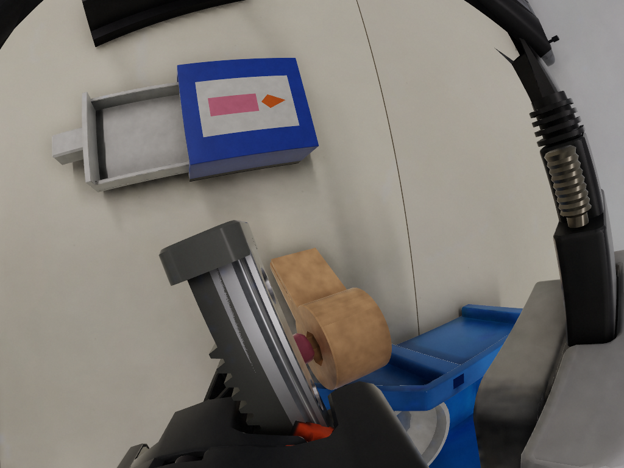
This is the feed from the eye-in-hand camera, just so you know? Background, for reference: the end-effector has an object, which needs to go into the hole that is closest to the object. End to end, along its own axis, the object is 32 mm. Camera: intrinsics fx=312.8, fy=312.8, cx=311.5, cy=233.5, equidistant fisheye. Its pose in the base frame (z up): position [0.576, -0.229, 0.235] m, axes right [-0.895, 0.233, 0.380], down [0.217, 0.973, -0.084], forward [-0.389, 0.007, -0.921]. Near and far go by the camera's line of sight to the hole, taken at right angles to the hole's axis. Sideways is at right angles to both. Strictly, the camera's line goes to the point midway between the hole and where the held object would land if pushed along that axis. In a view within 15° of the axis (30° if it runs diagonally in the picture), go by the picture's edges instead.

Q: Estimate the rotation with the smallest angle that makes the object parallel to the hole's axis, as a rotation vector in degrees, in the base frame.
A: [0, 3, -8]

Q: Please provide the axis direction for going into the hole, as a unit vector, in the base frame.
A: [-1.00, 0.00, 0.00]

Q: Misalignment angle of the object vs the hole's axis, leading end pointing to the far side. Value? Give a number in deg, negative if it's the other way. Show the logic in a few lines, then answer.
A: Leading end at (307, 345)
10 mm back along its center line: (287, 355)
If it were straight, that would be at (286, 352)
The difference has a component of 0.0 px to the near side
At about 0.48 px/mm, that's 0.0 / 0.48 = 0.0 mm
Its tail end leans asin(0.0 / 10) = 0° that way
So: 0

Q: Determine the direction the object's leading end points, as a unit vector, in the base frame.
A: [-0.99, -0.14, -0.06]

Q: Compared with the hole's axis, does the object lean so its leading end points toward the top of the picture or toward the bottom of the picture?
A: up
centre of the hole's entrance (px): (314, 348)
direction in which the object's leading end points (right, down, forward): [0.83, -0.35, 0.44]
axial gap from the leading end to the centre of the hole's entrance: 2.7 mm
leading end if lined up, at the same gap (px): (308, 350)
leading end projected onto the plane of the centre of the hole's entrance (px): (312, 343)
